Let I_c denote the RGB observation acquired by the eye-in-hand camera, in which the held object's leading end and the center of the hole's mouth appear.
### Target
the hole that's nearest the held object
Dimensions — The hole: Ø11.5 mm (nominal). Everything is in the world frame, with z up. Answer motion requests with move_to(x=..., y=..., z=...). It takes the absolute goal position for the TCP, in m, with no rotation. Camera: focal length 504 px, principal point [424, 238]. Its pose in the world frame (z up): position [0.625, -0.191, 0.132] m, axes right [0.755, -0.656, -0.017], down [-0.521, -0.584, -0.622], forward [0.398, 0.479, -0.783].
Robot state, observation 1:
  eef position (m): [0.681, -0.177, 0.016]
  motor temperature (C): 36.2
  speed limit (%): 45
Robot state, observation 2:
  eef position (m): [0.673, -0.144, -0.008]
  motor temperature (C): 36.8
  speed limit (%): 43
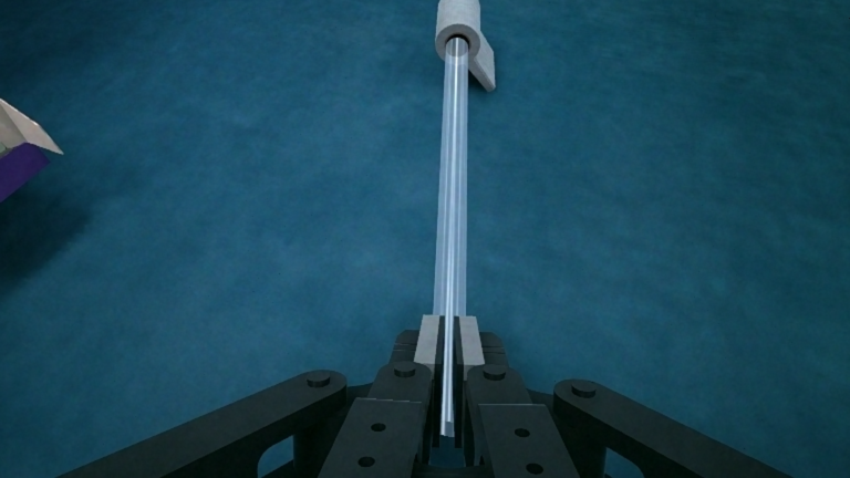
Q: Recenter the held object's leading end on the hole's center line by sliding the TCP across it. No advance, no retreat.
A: move_to(x=0.673, y=-0.144, z=-0.007)
